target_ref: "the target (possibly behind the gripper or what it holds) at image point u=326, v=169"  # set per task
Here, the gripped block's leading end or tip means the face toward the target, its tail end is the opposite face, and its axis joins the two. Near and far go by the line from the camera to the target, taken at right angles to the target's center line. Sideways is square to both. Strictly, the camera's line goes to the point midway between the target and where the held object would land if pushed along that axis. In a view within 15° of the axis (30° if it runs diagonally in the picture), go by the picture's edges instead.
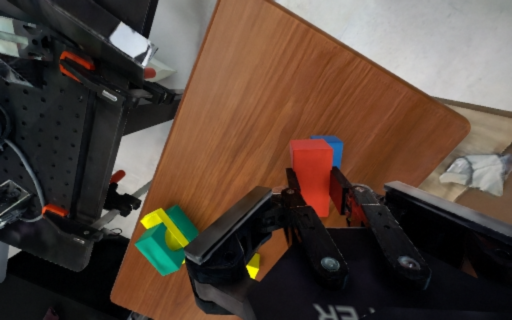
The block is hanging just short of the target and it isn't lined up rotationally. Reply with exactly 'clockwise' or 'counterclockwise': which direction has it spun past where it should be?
counterclockwise

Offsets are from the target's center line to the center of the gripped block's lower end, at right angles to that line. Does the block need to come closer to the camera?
No.

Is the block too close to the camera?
Yes.

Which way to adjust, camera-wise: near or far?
Far.

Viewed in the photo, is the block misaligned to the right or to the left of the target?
Left
